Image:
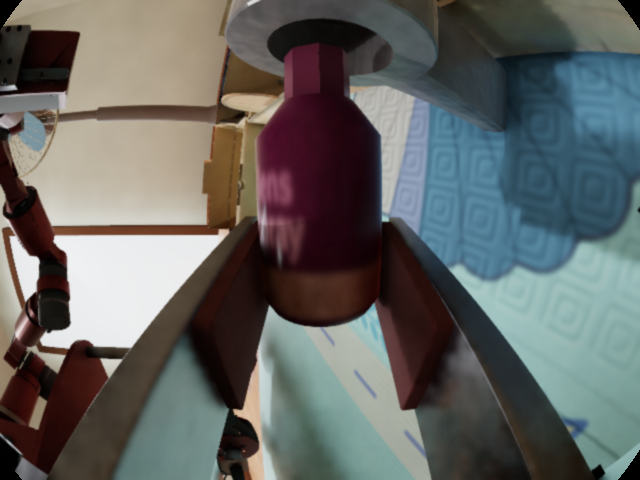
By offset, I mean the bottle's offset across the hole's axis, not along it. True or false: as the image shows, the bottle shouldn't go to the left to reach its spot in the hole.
True

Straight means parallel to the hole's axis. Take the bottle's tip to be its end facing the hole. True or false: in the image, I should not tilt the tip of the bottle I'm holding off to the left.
True

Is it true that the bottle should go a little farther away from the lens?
Yes

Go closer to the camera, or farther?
Farther.

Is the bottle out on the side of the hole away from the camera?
No
